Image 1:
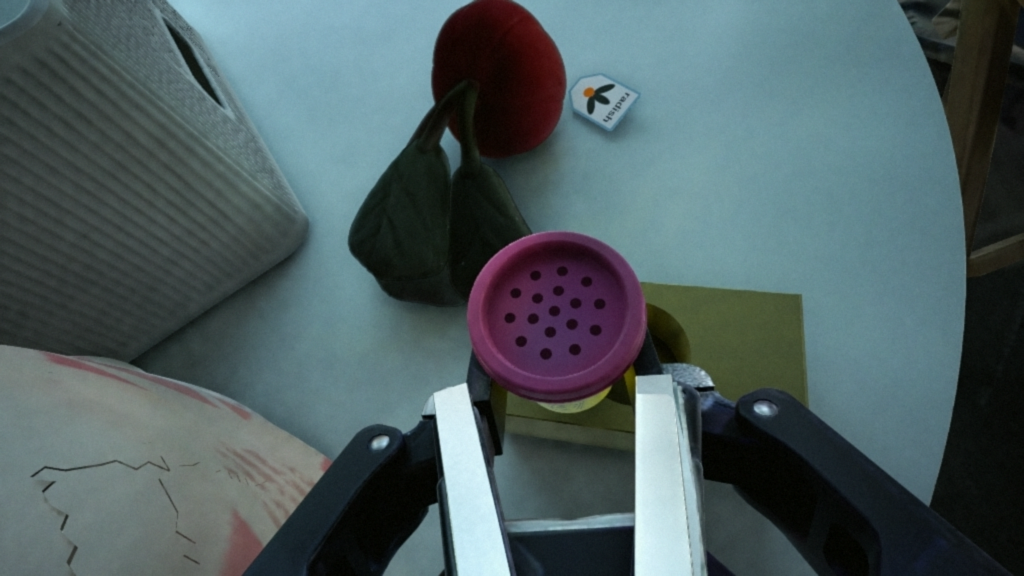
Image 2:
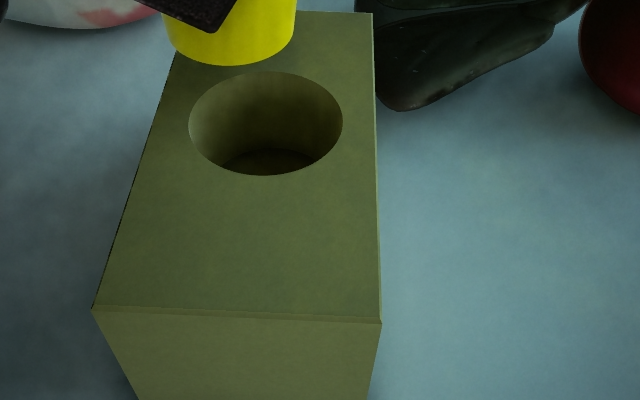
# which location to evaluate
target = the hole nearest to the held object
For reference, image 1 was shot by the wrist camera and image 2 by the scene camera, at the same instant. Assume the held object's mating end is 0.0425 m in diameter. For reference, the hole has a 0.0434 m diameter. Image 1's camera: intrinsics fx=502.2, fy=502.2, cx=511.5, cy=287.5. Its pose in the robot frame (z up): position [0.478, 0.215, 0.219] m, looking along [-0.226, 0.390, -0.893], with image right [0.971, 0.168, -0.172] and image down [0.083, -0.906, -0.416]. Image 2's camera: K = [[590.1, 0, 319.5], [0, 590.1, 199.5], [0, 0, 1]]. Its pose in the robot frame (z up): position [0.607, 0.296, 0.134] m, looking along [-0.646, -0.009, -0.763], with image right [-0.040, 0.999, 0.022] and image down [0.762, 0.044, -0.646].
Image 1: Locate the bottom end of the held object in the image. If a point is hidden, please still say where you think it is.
(567, 364)
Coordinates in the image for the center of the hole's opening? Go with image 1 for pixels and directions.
(633, 351)
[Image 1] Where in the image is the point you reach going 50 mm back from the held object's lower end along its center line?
(554, 312)
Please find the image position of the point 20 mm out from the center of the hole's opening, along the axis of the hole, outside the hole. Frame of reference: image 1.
(636, 334)
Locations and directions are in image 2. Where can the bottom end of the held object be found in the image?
(230, 27)
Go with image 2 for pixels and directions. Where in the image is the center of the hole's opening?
(266, 119)
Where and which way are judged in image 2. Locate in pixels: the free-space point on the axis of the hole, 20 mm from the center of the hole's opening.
(262, 60)
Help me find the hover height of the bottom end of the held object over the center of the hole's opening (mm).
13 mm
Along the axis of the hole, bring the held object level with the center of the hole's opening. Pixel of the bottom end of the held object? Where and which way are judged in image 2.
(234, 64)
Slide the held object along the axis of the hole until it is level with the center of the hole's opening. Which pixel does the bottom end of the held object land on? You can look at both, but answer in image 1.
(569, 373)
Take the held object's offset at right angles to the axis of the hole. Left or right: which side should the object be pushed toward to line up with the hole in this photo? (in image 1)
right
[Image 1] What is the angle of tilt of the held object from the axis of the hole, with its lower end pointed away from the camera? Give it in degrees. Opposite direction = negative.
-1
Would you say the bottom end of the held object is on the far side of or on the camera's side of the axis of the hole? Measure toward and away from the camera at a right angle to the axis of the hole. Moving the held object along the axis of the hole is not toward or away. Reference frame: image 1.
camera's side
